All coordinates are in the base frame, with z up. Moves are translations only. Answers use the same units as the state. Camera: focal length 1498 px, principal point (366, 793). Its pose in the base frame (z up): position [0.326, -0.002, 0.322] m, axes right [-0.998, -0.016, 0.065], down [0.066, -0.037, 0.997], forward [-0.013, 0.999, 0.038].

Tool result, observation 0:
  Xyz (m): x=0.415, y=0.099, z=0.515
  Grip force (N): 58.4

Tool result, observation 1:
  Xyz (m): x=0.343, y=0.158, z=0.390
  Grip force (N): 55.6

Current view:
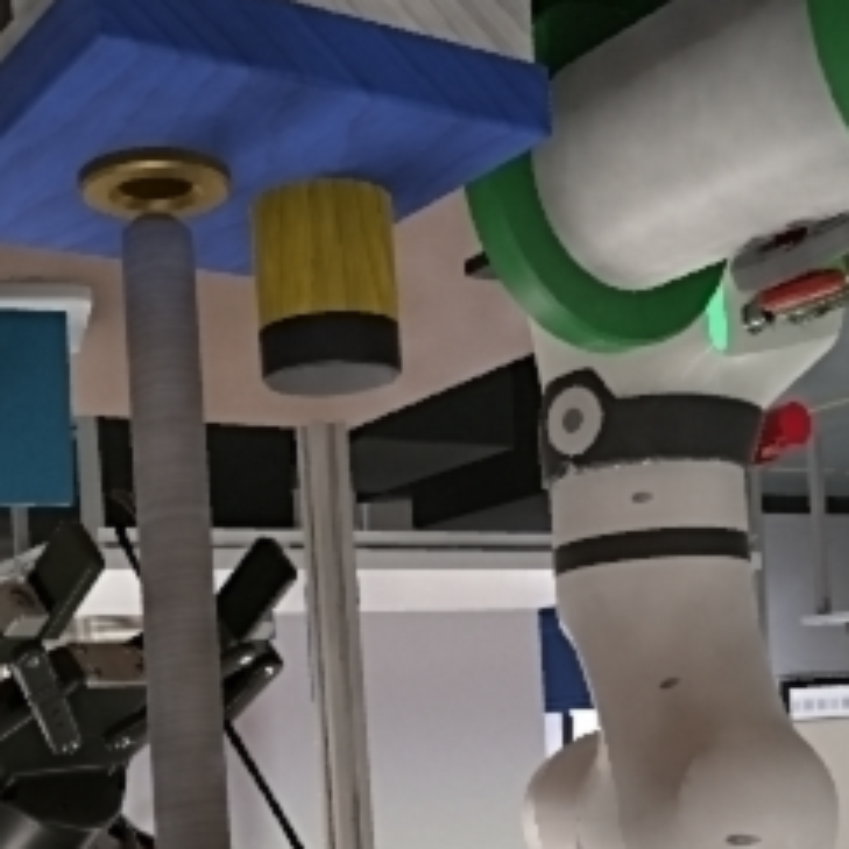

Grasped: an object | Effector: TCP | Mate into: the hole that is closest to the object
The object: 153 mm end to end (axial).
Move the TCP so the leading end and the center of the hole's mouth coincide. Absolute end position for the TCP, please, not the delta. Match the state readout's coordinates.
x=0.343, y=0.160, z=0.386

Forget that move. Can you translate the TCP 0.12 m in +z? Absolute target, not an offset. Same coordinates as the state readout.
x=0.343, y=0.158, z=0.510

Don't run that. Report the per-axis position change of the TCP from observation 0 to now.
x=-0.072, y=0.059, z=-0.125
